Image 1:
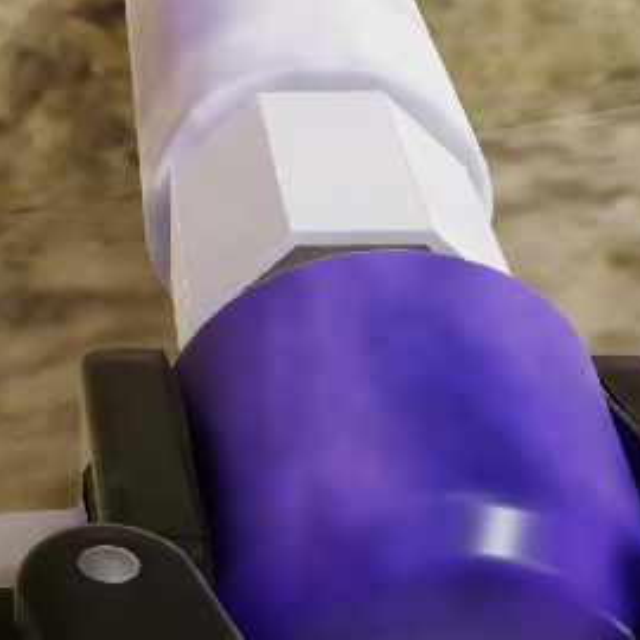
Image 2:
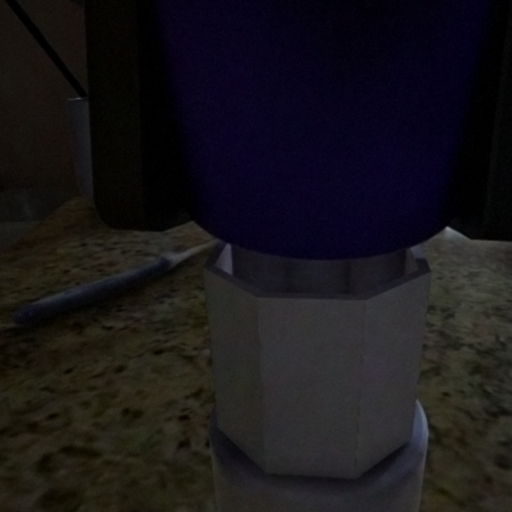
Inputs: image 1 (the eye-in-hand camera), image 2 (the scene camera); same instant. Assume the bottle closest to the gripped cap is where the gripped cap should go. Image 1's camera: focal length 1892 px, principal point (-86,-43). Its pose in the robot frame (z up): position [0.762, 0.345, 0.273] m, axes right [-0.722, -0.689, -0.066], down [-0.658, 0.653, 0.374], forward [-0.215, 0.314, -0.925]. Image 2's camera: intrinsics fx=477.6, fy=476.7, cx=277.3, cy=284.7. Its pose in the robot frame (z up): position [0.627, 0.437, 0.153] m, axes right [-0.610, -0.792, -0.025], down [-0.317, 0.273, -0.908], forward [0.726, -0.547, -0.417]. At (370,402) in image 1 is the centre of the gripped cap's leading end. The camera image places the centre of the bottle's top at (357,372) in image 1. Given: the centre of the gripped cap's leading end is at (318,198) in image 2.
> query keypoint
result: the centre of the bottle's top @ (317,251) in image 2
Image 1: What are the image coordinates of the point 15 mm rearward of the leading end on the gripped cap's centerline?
(404,543)

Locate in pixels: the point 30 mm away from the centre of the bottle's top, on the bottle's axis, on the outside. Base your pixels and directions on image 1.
(418,606)

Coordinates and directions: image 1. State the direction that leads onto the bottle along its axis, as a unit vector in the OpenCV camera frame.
[0.07, -0.37, 0.92]

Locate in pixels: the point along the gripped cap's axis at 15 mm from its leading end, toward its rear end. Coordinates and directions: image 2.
(322,82)

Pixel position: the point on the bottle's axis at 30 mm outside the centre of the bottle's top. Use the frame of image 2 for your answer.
(319,4)

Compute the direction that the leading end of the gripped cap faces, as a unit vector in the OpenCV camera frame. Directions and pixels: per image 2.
[0.01, 0.82, 0.57]

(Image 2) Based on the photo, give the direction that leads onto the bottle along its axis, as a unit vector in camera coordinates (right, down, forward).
[0.02, 0.91, 0.42]

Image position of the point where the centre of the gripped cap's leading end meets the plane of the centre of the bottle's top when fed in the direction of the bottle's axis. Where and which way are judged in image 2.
(317,247)

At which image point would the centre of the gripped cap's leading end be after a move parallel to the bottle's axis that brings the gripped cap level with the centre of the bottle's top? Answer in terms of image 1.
(358,355)

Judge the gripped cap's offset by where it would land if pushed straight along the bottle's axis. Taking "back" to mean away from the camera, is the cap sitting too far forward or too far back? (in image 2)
too far back

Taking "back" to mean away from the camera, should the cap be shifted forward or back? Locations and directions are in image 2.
forward

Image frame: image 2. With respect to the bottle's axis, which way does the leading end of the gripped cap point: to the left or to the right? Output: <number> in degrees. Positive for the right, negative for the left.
-1

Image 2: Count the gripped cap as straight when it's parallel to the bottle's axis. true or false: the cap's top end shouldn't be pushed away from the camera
false

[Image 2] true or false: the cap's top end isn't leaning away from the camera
true

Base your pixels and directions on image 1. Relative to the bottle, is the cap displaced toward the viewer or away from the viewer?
Toward the viewer
